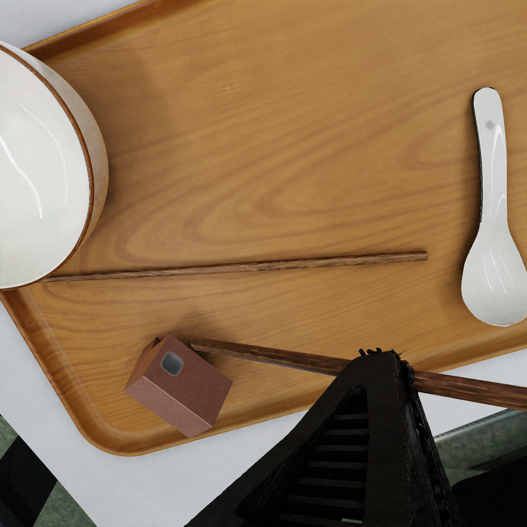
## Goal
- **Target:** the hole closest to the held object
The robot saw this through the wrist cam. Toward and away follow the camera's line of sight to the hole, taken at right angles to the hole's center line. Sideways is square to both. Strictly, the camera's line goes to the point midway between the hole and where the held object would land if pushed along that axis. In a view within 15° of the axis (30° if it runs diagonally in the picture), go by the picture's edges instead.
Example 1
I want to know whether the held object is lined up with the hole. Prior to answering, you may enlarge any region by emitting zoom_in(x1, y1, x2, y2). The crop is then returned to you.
zoom_in(130, 300, 230, 400)
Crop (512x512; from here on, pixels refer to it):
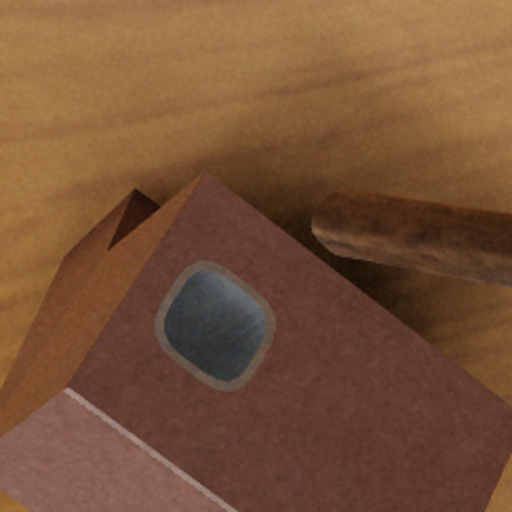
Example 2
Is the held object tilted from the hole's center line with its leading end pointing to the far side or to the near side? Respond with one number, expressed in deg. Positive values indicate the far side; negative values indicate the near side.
+16
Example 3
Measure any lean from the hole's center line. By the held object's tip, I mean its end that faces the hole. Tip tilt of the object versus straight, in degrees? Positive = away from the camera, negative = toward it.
+16°
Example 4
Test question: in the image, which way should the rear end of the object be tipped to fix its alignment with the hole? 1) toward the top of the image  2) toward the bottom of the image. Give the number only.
1
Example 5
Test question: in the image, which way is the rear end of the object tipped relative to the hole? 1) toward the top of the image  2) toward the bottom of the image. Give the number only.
2
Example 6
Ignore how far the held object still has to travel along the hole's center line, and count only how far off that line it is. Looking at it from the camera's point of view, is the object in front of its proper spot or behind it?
front
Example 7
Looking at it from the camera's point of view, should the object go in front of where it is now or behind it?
behind
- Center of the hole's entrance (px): [216, 325]
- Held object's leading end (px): [336, 221]
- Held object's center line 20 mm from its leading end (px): [434, 237]
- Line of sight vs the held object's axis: 28°
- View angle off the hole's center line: 33°
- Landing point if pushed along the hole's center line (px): [198, 322]
